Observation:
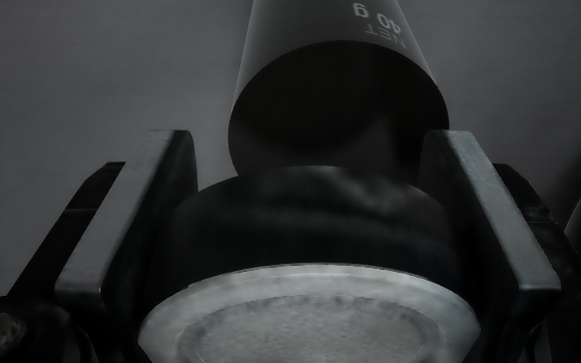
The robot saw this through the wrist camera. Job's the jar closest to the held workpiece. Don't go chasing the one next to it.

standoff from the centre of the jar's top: 28.4 mm
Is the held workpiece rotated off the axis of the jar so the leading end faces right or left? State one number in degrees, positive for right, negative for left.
0.9
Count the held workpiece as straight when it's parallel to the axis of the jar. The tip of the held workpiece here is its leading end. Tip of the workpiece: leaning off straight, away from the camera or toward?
Toward
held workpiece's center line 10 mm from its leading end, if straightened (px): (310, 323)
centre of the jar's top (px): (339, 144)
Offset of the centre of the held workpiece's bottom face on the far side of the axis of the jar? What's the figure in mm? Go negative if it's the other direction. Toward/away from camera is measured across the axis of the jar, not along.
-0.6
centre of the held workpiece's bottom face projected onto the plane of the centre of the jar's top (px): (305, 144)
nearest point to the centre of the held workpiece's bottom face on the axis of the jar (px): (353, 261)
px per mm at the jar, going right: 5.5
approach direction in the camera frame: [-0.04, -0.59, 0.80]
